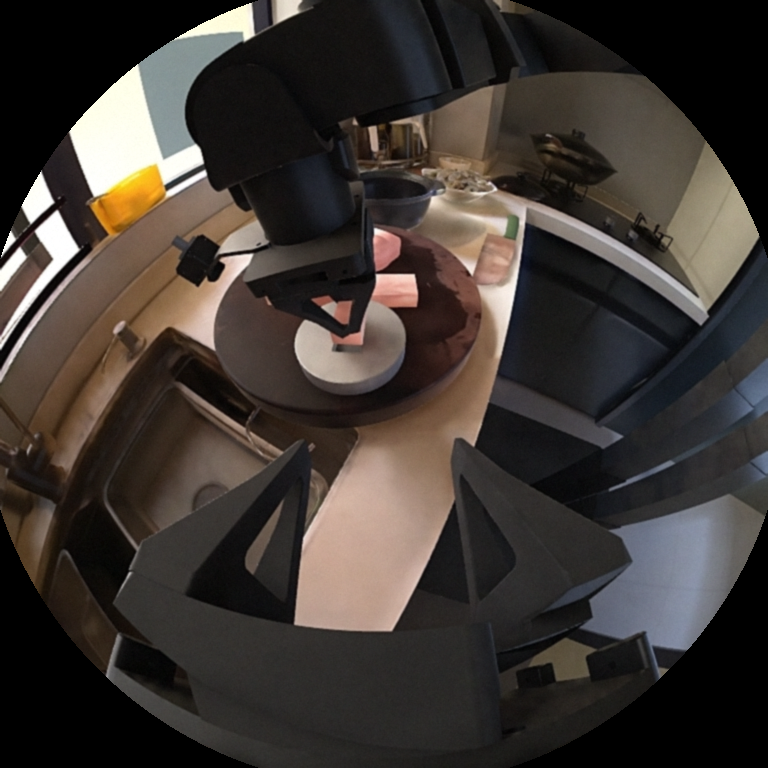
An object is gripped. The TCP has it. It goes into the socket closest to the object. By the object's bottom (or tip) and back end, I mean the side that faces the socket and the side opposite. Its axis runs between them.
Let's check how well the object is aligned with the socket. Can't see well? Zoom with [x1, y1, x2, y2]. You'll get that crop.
[310, 300, 410, 400]
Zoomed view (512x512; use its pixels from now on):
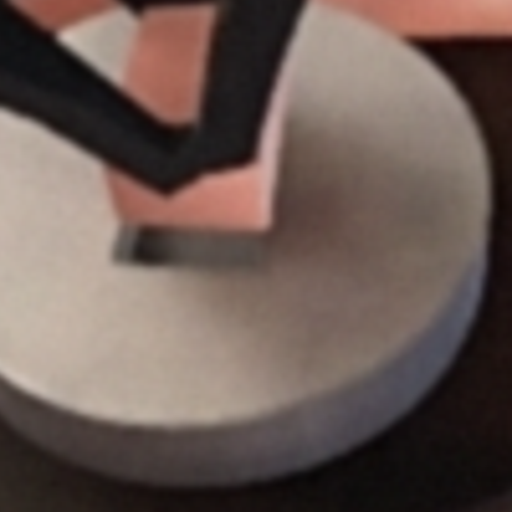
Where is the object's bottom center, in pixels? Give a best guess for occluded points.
(210, 143)
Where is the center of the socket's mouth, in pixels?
(201, 178)
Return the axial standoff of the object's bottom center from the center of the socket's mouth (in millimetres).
8 mm
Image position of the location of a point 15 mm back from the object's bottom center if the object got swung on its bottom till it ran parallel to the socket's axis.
(202, 81)
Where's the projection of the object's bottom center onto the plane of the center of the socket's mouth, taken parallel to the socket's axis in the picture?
(214, 171)
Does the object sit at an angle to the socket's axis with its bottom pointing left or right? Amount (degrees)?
right, 1°
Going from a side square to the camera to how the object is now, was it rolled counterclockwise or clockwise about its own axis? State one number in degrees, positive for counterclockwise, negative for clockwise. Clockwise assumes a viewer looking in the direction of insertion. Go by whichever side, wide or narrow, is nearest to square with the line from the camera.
-16
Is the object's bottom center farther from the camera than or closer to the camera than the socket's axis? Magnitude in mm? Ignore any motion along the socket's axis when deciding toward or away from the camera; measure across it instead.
farther, 1 mm
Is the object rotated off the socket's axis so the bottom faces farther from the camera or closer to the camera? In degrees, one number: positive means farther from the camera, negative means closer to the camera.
3
